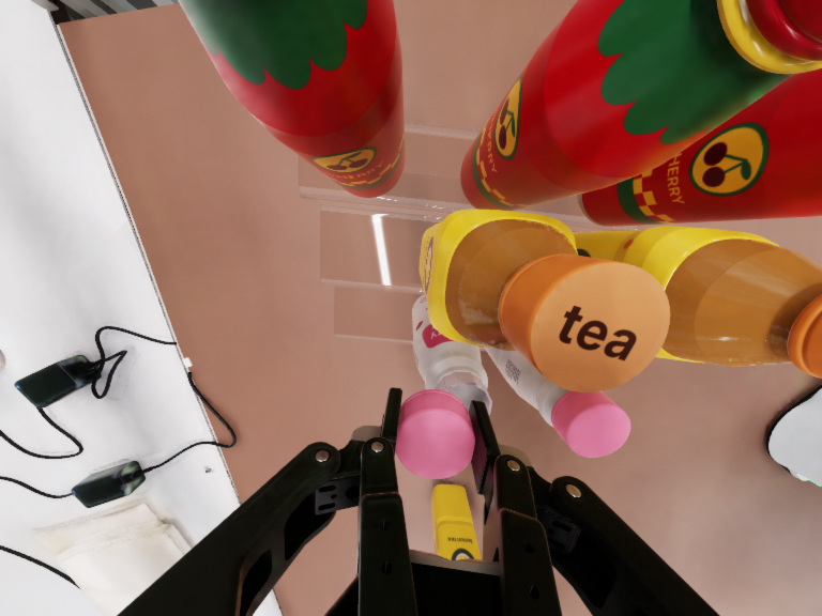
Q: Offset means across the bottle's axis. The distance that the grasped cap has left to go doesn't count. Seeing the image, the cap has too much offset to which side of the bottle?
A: The left

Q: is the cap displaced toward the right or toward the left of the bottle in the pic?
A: toward the left

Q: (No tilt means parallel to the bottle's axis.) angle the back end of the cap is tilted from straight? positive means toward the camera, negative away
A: +4°

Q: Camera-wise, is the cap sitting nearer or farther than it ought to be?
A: nearer

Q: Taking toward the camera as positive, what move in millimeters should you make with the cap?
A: -5 mm
